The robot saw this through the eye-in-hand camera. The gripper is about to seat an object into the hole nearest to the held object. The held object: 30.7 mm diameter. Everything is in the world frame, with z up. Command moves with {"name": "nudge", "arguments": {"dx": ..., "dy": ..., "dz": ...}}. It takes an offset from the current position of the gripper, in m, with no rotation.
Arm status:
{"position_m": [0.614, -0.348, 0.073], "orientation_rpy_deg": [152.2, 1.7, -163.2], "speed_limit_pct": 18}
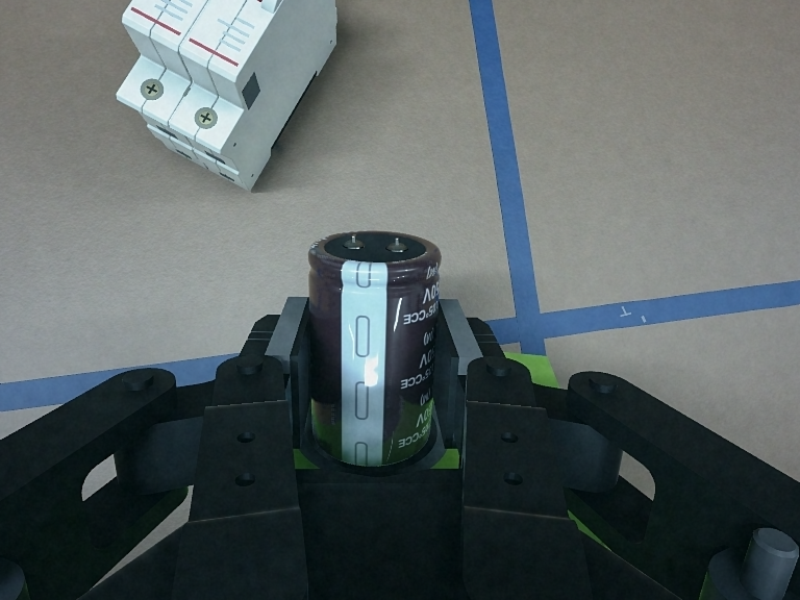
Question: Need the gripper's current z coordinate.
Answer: 0.073
